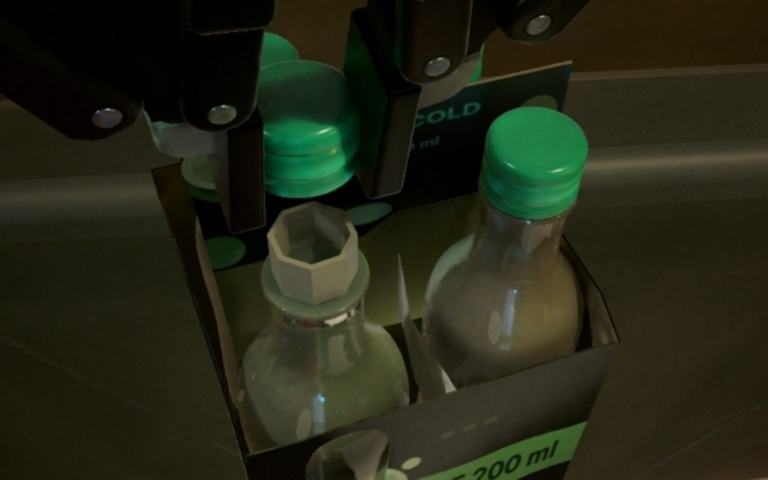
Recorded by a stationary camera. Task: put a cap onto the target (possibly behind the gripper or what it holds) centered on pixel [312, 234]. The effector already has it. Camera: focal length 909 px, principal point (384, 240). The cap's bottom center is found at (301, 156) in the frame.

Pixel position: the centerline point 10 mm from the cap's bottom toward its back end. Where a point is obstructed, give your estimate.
(298, 120)
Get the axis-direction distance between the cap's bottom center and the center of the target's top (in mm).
21 mm
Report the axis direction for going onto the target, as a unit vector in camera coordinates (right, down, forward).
[-0.02, 0.64, 0.76]
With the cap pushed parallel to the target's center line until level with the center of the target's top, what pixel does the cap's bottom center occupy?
(305, 221)
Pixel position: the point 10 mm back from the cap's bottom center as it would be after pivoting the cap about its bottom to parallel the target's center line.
(298, 121)
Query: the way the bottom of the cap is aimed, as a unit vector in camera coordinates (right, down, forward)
[-0.01, 0.67, 0.75]
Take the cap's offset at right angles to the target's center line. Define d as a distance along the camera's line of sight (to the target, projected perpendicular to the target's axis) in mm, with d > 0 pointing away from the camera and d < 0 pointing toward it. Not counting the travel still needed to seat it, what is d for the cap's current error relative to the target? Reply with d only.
4
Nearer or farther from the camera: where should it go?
nearer
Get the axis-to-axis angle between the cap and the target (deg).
2°
